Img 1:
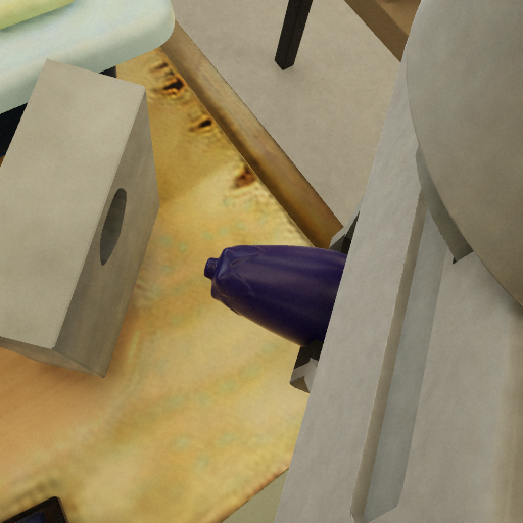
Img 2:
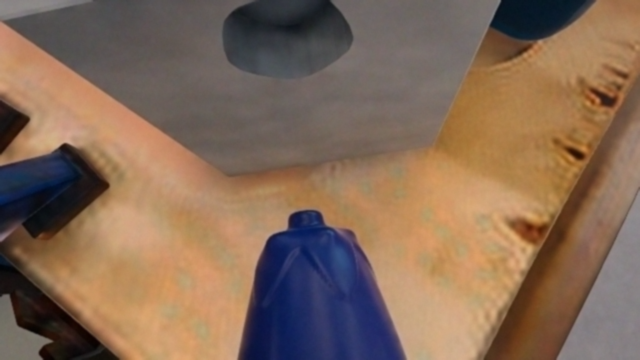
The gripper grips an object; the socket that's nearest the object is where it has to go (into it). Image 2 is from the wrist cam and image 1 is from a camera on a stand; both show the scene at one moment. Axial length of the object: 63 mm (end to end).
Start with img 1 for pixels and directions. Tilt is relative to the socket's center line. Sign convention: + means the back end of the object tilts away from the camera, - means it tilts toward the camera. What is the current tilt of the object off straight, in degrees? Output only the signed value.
+2
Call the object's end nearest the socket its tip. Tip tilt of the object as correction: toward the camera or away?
As correction, the tip should be tilted 2° away from the camera.
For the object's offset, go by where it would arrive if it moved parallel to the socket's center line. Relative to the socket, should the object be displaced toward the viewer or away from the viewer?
Toward the viewer
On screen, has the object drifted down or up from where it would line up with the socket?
Down
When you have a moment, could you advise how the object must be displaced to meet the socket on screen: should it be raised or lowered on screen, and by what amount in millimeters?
Raised, 5.2 mm
